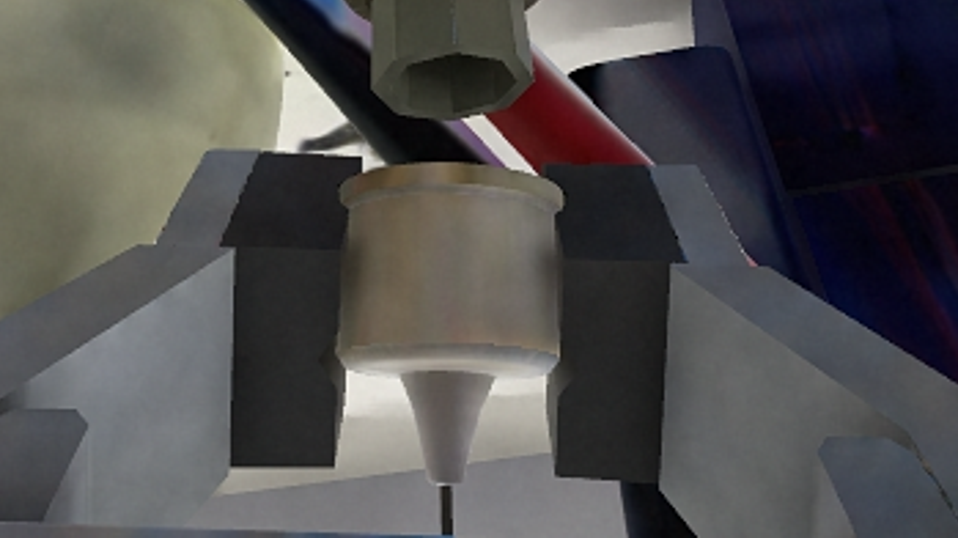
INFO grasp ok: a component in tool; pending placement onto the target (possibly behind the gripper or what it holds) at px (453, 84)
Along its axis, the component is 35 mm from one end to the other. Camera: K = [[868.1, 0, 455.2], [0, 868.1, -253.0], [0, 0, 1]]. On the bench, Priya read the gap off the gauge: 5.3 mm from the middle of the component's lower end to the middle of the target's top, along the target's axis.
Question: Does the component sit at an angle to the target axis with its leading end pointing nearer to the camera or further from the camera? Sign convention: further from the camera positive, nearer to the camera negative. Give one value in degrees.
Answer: -6
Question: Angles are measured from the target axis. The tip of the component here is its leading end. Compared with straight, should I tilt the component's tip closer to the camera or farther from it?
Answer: Farther from the camera.
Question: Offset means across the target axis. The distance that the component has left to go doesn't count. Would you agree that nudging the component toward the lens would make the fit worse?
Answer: No
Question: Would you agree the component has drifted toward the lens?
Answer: No
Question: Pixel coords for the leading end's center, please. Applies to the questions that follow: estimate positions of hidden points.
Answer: (451, 195)
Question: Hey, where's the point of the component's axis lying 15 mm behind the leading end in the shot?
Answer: (446, 410)
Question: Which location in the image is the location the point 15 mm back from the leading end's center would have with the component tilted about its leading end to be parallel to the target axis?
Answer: (464, 406)
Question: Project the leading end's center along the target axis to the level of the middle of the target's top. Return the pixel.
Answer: (447, 135)
